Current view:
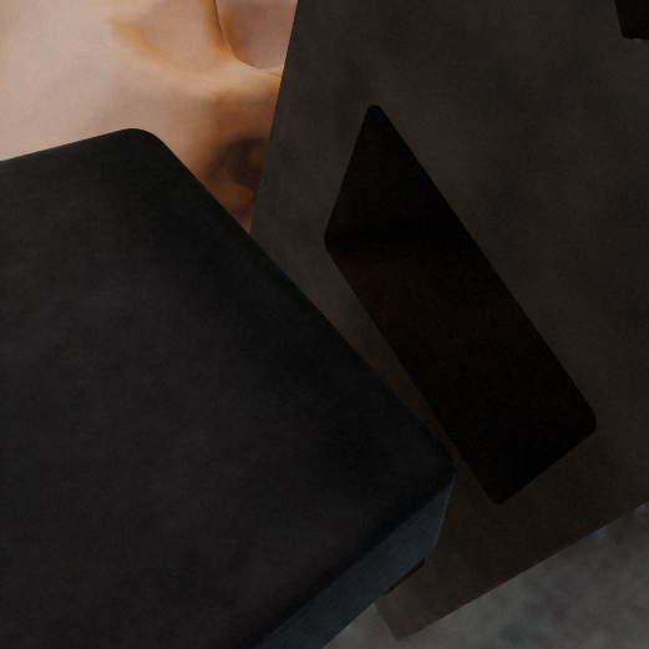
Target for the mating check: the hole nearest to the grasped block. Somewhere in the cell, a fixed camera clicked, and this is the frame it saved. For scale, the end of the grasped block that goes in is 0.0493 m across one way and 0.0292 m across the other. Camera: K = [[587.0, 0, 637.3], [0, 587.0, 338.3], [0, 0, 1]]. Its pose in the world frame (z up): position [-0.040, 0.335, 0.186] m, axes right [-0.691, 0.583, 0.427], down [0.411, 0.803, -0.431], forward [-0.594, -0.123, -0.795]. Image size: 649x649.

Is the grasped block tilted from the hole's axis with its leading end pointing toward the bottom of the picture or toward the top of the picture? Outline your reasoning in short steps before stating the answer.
Leading end at (314, 351)
20 mm back along its center line: (112, 463)
If it were straight, that would be at (89, 425)
The difference has a component of 44.5 px toward the bottom of the picture
At about 11.12 px/mm, that's 44.5 / 11.12 = 4.0 mm
Its tail end leans asin(4.0 / 20) = 12° that way, so its leading end points toward the top of the picture
So: up
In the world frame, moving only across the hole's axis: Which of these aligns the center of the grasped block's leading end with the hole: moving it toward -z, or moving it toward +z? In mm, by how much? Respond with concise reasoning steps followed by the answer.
Move toward the bottom of the picture ≈ 1.1 mm, along [0.08, 0.92, -0.39]
Move further from the camera ≈ 1.1 mm, along [0.19, -0.39, -0.90]
z: 1.1 × -0.39 + 1.1 × -0.9 = -1.4 mm
So: -z, 1.4 mm
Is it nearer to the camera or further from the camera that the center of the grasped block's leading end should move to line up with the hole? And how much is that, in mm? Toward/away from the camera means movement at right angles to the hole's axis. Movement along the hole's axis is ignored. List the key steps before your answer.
Leading end at (314, 351), hole at (439, 319)
Gap along the axis ≈ 17.3 mm
Pushed straight in, it lands at (440, 309)
Its miss has a component of 4.3 px nearer to the camera
Scale that way ≈ 4.06 px/mm
Offset = 4.3 / 4.06 = 1.1 mm
So: further, 1.1 mm
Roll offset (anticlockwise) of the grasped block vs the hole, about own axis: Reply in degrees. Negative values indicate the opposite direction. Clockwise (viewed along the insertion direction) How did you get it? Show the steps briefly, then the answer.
Across its leading end, its midline runs from (185, 212) to (456, 506)
Matched to the hole, that would run from (179, 193) to (452, 513)
So it's rolled about 8° anticlockwise
So: 8
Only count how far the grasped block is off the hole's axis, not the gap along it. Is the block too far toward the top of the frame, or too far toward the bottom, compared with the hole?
Too far toward the top
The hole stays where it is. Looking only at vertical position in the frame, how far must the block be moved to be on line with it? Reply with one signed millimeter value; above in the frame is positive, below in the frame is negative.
-1.1 mm
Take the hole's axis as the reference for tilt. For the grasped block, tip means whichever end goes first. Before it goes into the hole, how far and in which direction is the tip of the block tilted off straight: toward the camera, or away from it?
8° toward the camera
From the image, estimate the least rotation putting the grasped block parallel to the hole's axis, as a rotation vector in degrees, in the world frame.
[2, -12, -7]
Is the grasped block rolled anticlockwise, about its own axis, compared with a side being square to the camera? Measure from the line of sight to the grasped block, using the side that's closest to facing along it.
yes
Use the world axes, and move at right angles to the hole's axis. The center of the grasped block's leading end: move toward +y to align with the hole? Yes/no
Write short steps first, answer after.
Move toward the bottom of the picture ≈ 1.1 mm, along [0.08, 0.92, -0.39]
Move further from the camera ≈ 1.1 mm, along [0.19, -0.39, -0.90]
y: 1.1 × 0.92 + 1.1 × -0.39 = 0.6 mm
So: yes
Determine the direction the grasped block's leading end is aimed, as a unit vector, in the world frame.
[-0.99, -0.13, 0.00]
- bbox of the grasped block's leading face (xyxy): [148, 115, 472, 538]
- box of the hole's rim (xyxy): [321, 94, 603, 508]
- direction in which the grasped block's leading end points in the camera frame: [0.61, -0.51, 0.60]
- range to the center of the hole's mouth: 8.5 cm
